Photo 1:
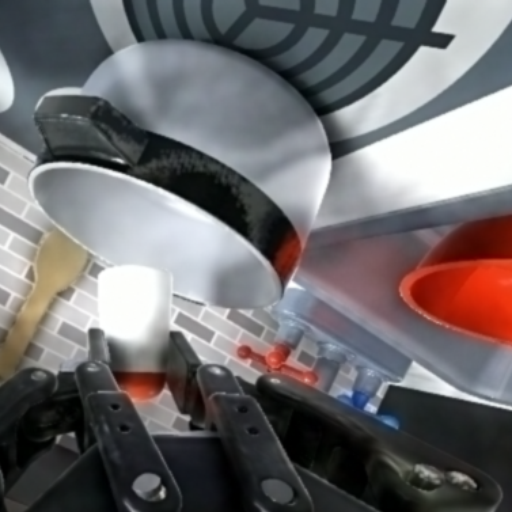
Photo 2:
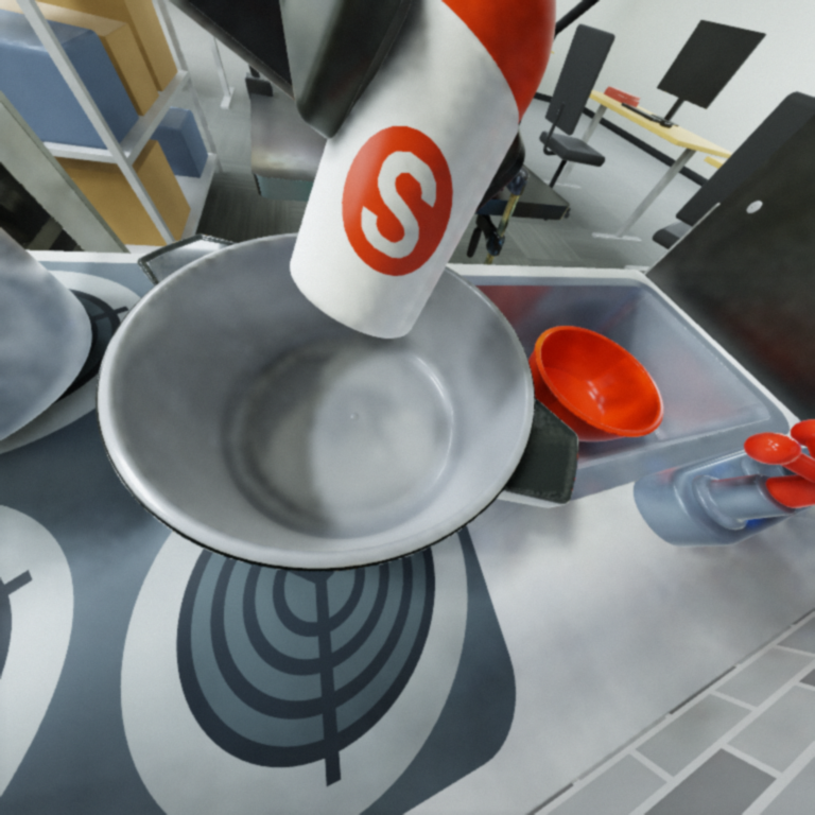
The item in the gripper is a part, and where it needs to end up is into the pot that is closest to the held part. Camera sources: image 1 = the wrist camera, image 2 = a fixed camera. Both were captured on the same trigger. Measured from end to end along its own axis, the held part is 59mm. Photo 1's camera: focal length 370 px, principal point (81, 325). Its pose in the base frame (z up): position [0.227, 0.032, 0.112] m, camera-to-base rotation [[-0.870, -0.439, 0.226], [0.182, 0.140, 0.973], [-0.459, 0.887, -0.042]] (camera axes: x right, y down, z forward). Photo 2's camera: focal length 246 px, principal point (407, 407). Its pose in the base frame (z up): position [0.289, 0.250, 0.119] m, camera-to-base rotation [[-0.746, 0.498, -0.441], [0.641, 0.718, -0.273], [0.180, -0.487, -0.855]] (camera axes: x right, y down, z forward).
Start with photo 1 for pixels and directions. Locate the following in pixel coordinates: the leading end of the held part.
(134, 273)
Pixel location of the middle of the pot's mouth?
(144, 249)
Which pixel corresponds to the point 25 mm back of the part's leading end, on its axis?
(134, 326)
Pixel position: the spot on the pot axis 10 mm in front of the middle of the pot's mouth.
(135, 268)
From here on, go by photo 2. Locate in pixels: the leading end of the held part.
(354, 301)
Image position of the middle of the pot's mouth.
(353, 338)
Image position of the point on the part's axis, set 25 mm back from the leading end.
(398, 200)
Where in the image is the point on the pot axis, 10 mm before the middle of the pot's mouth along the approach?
(353, 312)
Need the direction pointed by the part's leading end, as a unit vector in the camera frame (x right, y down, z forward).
[-0.51, 0.64, 0.58]
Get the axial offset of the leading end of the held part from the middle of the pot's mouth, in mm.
12.6
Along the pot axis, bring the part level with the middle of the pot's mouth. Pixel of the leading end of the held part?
(354, 334)
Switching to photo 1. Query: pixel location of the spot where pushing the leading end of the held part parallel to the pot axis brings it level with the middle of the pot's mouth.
(146, 250)
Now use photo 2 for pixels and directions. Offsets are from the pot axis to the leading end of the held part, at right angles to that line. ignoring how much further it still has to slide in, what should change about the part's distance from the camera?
make it closer
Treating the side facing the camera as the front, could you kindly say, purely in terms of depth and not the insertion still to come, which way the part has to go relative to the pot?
Toward the front
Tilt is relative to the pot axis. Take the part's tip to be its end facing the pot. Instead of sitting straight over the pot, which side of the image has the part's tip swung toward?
Left
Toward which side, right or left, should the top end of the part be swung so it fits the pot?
left
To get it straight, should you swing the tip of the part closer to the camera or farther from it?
farther
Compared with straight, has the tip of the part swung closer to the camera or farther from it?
closer
